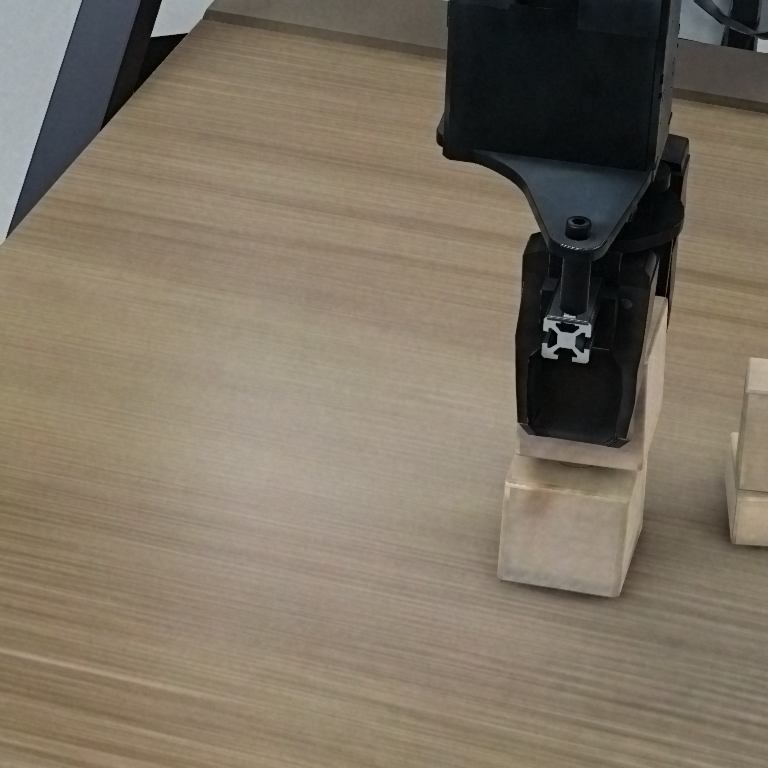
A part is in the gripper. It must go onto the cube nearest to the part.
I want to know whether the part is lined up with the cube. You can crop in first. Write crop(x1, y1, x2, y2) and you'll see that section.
crop(460, 360, 730, 630)
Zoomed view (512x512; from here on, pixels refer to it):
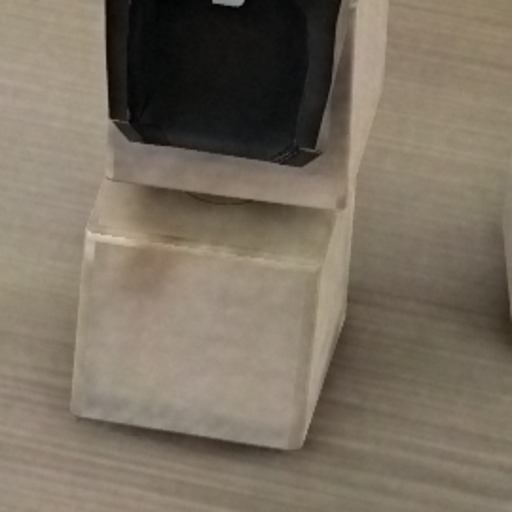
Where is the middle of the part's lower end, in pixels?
(246, 131)
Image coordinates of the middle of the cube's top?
(224, 176)
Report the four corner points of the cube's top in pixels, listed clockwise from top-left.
(130, 90), (361, 126), (322, 267), (82, 229)
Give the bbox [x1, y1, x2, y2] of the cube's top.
[82, 90, 361, 267]
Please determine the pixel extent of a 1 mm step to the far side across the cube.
4.6
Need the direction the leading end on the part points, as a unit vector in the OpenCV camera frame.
[-0.02, 0.85, 0.53]
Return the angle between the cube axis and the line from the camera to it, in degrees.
56
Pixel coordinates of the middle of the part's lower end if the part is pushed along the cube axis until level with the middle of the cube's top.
(242, 170)
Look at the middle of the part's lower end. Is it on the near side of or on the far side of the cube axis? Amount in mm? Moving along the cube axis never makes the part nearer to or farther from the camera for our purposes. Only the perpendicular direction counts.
1.8 mm to the far side
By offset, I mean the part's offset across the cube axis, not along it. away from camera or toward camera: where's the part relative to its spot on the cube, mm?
away from camera, 1.8 mm
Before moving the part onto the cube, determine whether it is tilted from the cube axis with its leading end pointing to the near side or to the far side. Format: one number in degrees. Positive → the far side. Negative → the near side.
-1
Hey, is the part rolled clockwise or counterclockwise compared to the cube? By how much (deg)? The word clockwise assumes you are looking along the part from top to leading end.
0 degrees
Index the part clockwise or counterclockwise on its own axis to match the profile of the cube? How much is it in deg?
0 degrees
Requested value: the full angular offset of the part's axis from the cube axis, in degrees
1
